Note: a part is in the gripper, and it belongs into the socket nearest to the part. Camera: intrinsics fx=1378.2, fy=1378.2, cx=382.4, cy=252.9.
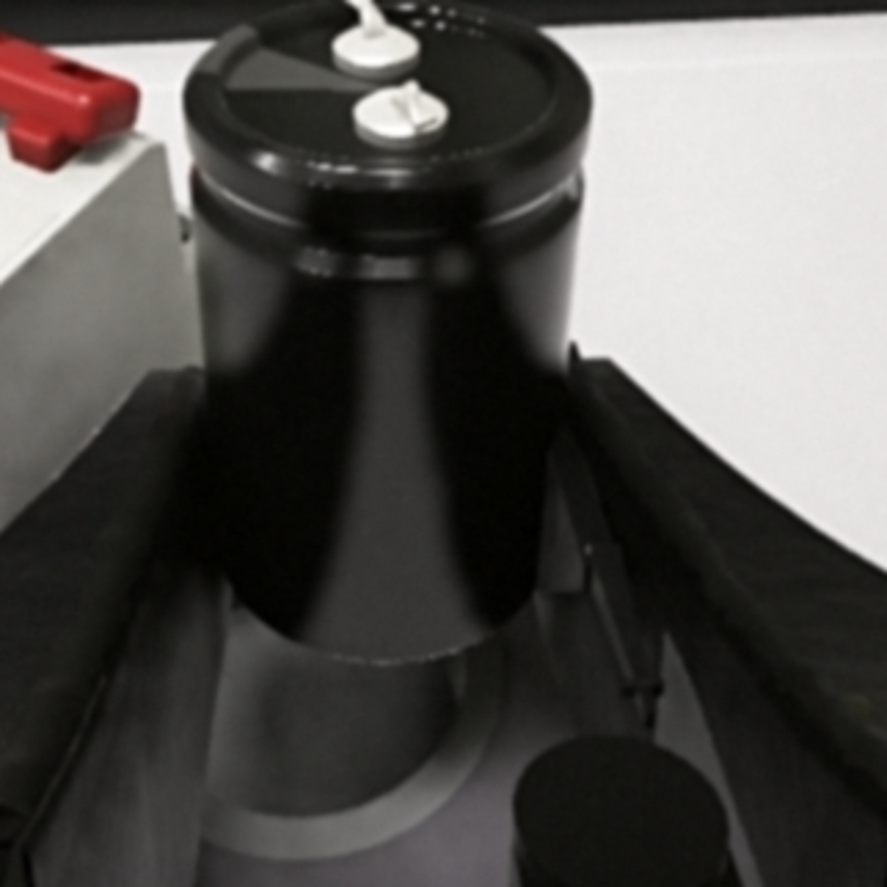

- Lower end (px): [383, 541]
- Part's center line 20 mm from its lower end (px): [385, 355]
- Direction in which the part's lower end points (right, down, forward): [-0.01, 0.83, 0.56]
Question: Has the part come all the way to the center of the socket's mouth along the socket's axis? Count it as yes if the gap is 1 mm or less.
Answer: No
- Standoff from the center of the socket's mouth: 18.6 mm
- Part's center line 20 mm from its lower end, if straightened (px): [385, 384]
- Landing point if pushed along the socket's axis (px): [381, 657]
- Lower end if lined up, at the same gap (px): [297, 542]
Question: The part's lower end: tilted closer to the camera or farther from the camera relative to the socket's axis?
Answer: Closer
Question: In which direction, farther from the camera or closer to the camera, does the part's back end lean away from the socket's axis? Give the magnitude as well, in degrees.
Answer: 9° farther
